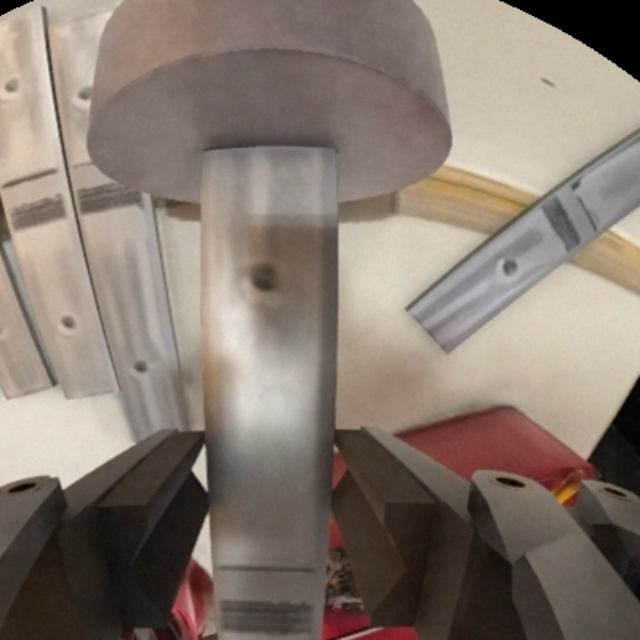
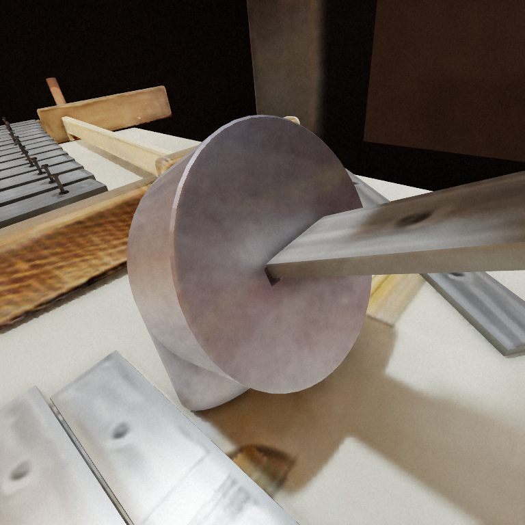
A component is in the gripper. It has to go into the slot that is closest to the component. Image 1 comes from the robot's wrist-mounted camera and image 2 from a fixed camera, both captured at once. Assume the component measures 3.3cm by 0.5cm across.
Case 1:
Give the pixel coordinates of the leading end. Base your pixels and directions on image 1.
(269, 151)

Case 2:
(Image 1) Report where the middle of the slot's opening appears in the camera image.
(269, 151)

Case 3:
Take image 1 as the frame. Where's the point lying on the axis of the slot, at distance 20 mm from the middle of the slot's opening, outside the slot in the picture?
(270, 214)

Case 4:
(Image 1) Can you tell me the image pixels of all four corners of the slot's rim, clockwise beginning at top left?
(199, 149), (339, 149), (335, 159), (203, 159)

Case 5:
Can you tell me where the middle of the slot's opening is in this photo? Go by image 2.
(300, 251)

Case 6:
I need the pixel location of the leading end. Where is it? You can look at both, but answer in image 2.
(300, 243)

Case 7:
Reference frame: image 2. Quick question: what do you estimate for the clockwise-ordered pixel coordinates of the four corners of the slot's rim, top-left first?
(263, 268), (324, 221), (331, 237), (272, 287)

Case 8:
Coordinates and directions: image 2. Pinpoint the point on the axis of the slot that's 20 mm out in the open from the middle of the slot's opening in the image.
(352, 244)

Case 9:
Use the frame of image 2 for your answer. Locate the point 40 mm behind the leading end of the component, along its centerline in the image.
(429, 224)

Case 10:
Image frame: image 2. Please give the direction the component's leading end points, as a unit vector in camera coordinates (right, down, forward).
[-0.63, 0.06, 0.77]

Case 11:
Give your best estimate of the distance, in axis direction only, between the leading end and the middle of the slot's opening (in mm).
1.4 mm

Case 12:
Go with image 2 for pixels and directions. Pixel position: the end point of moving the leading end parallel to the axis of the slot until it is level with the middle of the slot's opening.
(297, 244)

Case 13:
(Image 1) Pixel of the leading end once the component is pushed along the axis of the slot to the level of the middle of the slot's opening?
(269, 146)

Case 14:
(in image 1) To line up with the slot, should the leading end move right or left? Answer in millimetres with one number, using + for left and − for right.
-0.1

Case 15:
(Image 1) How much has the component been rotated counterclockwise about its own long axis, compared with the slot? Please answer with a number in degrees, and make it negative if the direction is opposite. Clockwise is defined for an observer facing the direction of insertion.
2.9

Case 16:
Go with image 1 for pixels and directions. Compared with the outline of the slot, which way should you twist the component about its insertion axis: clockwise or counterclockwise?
Twist it clockwise.

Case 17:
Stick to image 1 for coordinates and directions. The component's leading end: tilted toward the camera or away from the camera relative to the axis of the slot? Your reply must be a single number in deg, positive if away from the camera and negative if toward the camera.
-0.3

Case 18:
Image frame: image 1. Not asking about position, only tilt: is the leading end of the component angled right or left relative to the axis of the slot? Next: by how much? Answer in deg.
Right, 0.5 degrees

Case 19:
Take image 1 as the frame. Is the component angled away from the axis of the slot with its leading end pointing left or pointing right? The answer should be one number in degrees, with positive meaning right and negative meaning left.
0.5

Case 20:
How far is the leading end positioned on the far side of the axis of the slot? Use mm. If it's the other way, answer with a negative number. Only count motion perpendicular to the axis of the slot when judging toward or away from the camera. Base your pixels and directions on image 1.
-2.7
